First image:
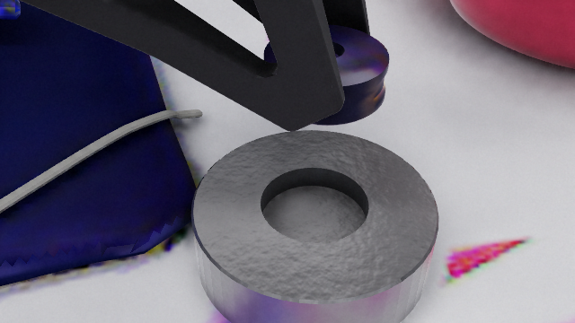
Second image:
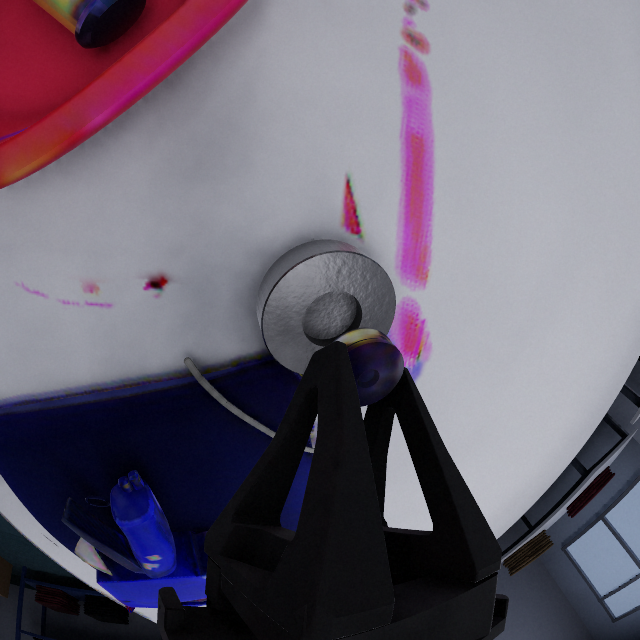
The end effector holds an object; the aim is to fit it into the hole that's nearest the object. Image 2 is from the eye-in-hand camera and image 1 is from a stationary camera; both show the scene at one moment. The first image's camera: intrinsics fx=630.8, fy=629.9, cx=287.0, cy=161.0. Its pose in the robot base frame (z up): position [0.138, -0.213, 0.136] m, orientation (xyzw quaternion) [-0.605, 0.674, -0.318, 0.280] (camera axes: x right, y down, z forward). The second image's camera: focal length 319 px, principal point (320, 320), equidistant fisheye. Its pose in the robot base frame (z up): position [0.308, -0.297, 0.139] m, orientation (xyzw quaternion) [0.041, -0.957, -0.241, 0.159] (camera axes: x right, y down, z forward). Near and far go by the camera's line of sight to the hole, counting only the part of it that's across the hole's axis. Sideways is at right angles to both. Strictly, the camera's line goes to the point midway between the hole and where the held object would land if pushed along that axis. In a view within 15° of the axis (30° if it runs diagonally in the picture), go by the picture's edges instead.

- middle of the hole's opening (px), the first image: (314, 202)
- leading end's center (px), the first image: (324, 93)
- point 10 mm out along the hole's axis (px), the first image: (316, 173)
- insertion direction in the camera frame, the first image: [-0.01, 0.77, 0.64]
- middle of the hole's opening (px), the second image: (333, 320)
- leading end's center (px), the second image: (356, 359)
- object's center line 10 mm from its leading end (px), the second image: (367, 376)
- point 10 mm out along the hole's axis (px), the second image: (340, 331)
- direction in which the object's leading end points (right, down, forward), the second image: [-0.26, -0.47, 0.84]
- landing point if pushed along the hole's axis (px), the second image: (328, 317)
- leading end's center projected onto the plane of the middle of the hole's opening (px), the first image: (318, 196)

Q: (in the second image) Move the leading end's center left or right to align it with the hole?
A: right

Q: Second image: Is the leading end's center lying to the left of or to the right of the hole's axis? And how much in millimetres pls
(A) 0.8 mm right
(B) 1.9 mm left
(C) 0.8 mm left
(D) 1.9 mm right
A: C

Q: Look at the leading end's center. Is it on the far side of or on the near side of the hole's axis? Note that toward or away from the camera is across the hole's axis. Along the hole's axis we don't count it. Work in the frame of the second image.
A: near side

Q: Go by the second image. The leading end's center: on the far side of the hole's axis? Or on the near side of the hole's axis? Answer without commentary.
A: near side

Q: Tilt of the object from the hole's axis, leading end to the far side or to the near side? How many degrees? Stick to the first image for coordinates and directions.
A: near side, 1°
